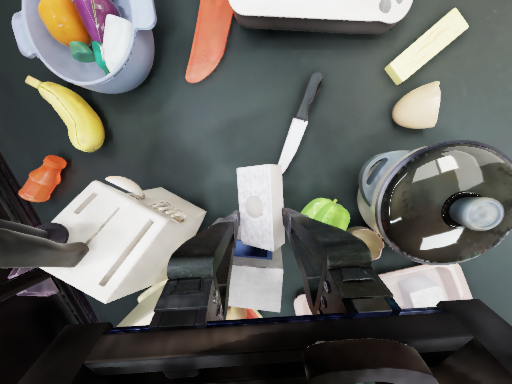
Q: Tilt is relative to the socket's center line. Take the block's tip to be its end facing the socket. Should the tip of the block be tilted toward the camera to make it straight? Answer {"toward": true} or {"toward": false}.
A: {"toward": false}
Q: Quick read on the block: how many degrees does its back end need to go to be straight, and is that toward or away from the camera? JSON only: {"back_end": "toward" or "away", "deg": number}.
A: {"back_end": "toward", "deg": 5}
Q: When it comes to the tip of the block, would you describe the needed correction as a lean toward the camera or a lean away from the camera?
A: Away
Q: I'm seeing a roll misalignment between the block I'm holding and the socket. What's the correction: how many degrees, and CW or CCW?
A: 31° CCW
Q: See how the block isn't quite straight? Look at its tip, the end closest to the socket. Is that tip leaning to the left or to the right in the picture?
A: Right
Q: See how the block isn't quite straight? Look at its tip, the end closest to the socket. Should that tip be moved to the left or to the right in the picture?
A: Left
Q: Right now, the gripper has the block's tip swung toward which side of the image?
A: Right
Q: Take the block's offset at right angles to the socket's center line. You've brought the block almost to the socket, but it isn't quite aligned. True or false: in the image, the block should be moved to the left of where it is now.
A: True
